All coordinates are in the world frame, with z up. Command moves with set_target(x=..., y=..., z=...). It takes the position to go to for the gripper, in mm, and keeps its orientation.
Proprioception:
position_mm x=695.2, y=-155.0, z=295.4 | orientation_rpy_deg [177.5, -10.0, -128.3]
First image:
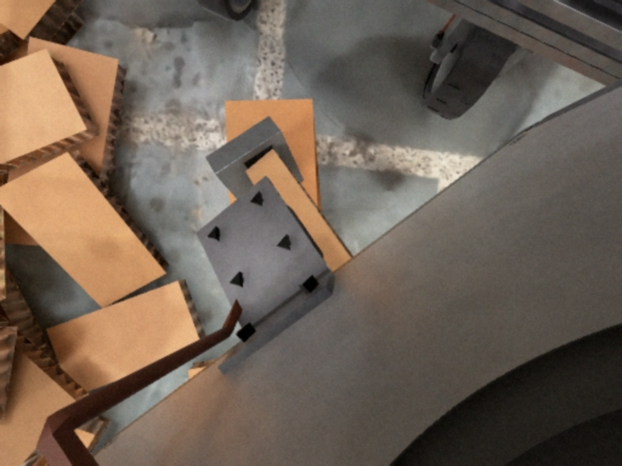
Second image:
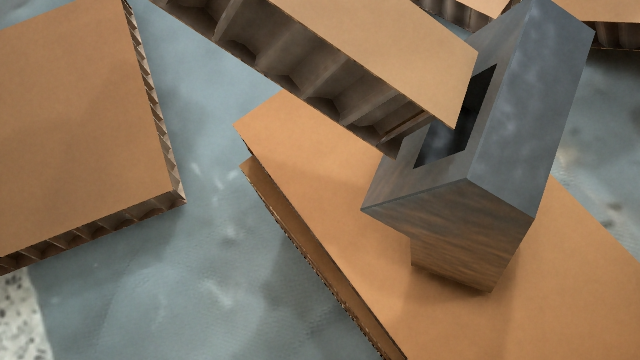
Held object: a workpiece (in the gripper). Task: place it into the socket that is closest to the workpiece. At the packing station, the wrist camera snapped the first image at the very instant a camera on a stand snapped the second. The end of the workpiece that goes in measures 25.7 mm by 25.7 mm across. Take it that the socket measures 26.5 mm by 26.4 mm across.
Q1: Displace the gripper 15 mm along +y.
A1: set_target(x=695.2, y=-140.0, z=295.4)
